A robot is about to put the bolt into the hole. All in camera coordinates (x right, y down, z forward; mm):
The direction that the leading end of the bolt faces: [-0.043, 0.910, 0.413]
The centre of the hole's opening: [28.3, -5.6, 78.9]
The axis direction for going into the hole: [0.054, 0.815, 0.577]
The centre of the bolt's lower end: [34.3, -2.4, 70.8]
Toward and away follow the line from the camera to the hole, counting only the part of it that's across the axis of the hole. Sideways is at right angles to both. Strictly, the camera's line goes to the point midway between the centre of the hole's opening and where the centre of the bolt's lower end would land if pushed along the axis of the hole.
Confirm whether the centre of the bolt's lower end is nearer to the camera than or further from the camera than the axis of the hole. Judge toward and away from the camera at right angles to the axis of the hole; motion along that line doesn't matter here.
Nearer
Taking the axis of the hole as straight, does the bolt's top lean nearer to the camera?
No
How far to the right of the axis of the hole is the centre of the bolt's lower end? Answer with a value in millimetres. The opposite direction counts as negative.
9
